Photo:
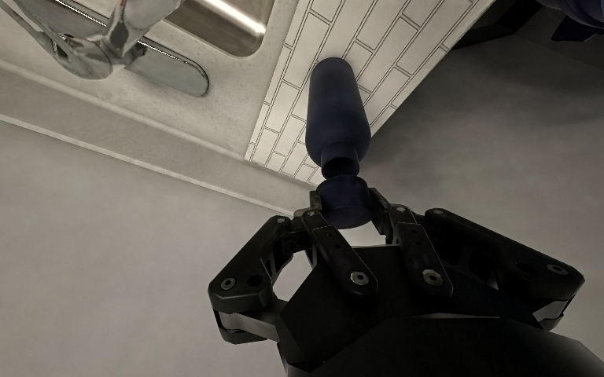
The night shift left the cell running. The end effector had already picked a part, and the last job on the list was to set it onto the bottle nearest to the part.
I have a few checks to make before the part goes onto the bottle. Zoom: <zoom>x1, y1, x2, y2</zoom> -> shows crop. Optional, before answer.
<zoom>240, 90, 390, 240</zoom>
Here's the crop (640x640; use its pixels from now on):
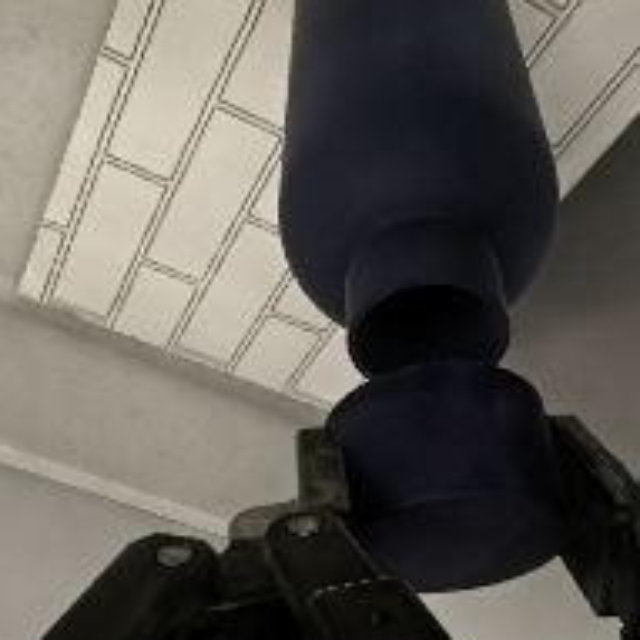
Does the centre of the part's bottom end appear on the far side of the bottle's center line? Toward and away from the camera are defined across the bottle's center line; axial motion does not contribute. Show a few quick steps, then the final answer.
Leading end at (430, 422), bottle at (427, 340)
Gap along the axis ≈ 31.7 mm
Pushed straight on, it lands at (420, 314)
Its miss has a component of 27.0 px towards the camera
Scale that way ≈ 3.31 px/mm
Offset = 27.0 / 3.31 = 8.2 mm
So: No
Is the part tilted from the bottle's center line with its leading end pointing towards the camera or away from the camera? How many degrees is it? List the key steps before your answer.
If it were straight, the part would be seen about 49° from end-on
It's seen about 59° from end-on
Its back end leans 59 - 49 = 10° away from the camera, so its leading end points towards the camera
So: Towards, 10°
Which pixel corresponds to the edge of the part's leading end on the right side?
(542, 407)
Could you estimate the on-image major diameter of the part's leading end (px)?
222 px
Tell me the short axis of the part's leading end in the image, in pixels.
113 px
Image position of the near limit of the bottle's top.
(421, 277)
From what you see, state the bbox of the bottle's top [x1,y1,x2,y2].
[347, 277, 509, 396]
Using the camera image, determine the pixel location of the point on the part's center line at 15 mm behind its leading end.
(441, 491)
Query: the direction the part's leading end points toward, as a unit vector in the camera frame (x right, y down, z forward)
[-0.04, -0.84, 0.54]
